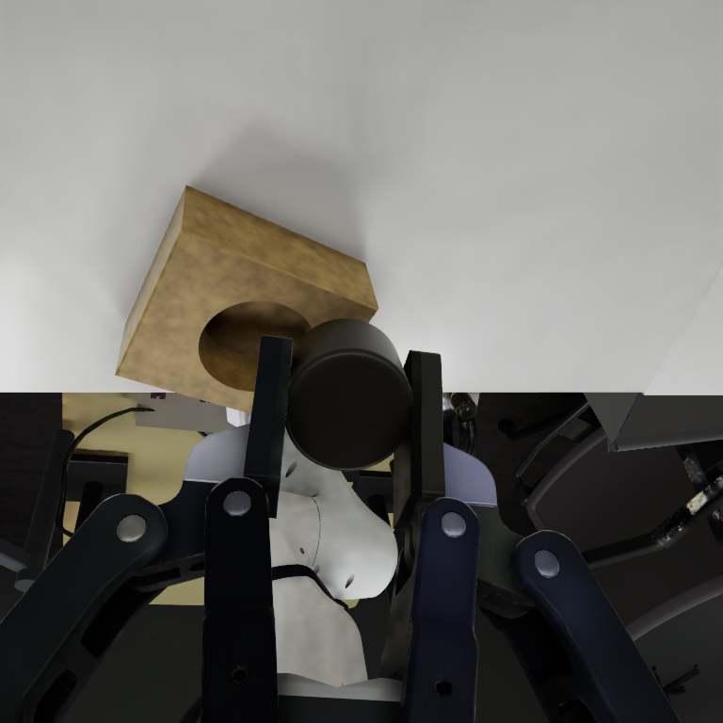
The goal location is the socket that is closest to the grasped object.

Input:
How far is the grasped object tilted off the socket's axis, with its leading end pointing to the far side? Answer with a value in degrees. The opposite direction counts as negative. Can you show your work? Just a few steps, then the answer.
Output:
If it were straight, the grasped object would be seen about 43° from end-on
It's seen about 18° from end-on
Its back end leans 43 - 18 = 25° to the near side, so its leading end points to the far side
Answer: +25

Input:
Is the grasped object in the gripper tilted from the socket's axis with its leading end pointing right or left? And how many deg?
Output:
right, 3°

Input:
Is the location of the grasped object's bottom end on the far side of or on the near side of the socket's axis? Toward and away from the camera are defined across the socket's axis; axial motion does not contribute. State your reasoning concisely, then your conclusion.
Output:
Leading end at (343, 374), socket at (258, 348)
Gap along the axis ≈ 11.3 mm
Pushed straight in, it lands at (338, 346)
Its miss has a component of 7.9 px to the far side
Scale that way ≈ 2.81 px/mm
Offset = 7.9 / 2.81 = 2.8 mm
Answer: far side

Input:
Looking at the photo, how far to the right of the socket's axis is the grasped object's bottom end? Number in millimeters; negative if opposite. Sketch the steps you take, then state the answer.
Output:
Leading end at (343, 374), socket at (258, 348)
Gap along the axis ≈ 11.3 mm
Pushed straight in, it lands at (338, 346)
Its miss has a component of 79.9 px right
Scale that way ≈ 3.67 px/mm
Offset = 79.9 / 3.67 = 21.8 mm
Answer: +21.8

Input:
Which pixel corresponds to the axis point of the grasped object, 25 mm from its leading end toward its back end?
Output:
(349, 408)

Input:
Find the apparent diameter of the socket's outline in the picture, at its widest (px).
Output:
117 px

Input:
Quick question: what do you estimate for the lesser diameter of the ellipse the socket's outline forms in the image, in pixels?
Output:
90 px

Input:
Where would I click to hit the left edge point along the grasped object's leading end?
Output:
(286, 380)

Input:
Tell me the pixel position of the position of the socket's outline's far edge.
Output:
(265, 391)

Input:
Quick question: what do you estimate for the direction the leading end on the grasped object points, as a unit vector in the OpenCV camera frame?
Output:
[-0.08, -0.29, 0.95]

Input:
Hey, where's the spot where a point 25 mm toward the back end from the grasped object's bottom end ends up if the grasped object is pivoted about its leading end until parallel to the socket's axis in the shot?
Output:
(358, 445)
